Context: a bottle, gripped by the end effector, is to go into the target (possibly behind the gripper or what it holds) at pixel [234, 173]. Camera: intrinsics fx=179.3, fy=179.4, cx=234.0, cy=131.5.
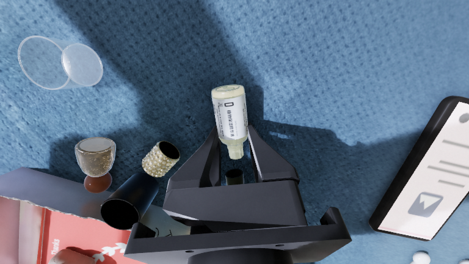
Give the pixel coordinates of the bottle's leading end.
[236, 155]
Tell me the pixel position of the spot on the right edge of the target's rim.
[241, 172]
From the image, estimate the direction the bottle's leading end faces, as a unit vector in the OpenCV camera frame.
[0.12, 0.90, 0.42]
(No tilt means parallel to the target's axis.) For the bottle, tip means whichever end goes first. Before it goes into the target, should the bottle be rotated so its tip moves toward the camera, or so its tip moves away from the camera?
It should be rotated so its tip moves toward the camera.
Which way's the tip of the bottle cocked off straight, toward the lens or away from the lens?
Away
